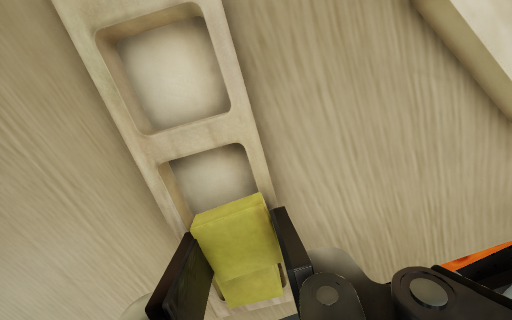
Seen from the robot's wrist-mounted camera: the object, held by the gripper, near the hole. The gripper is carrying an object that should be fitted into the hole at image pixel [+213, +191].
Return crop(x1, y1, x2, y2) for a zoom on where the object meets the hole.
crop(100, 70, 350, 320)
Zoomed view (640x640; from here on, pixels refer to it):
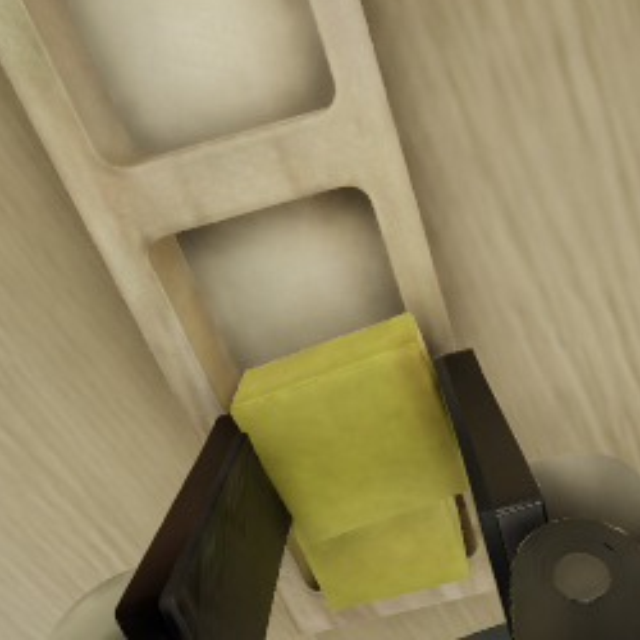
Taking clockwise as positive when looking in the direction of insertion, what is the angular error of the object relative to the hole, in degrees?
-5°
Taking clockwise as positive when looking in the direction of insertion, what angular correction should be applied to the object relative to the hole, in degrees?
5°
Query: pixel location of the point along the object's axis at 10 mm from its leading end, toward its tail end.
x=358, y=449
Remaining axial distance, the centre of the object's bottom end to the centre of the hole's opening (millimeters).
4.2 mm
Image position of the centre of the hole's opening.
x=290, y=311
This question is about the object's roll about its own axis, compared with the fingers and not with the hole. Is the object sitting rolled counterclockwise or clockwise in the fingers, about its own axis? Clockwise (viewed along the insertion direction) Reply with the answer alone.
Counterclockwise
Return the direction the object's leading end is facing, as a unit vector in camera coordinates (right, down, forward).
[-0.07, -0.32, 0.94]
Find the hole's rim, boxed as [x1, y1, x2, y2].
[139, 179, 423, 422]
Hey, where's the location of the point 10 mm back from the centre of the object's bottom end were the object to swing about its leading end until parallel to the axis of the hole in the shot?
x=357, y=449
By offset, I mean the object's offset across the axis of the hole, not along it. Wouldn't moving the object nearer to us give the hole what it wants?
Yes
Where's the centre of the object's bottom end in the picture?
x=359, y=408
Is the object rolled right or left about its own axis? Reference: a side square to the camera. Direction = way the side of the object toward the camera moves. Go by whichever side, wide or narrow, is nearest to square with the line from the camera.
Left
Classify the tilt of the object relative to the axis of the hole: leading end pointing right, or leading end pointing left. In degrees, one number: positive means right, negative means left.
-1
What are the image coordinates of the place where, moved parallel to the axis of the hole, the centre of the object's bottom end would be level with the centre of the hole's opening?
x=359, y=393
